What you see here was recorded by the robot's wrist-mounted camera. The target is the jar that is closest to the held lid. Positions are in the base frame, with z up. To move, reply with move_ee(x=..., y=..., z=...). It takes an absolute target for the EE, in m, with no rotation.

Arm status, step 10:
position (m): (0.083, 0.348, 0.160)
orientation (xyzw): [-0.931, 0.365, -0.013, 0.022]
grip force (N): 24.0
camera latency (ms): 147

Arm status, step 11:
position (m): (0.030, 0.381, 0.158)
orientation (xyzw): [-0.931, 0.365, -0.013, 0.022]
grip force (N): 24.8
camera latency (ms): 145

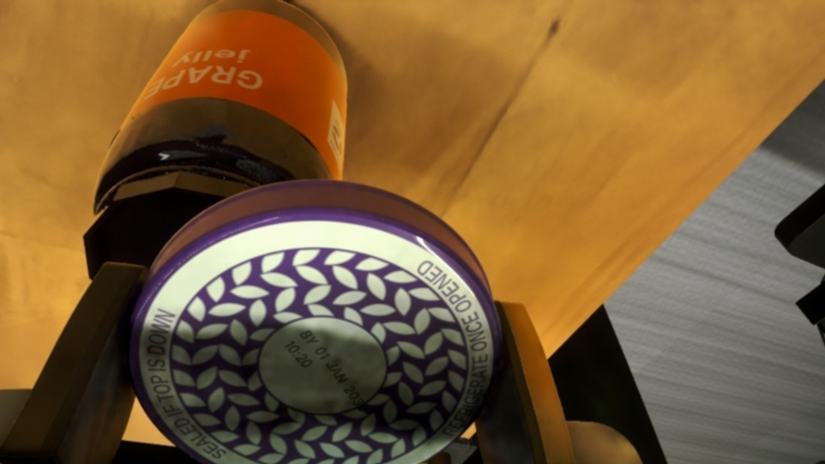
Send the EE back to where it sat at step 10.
move_ee(x=0.083, y=0.348, z=0.160)
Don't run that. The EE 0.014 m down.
move_ee(x=0.030, y=0.381, z=0.144)
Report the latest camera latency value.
145 ms
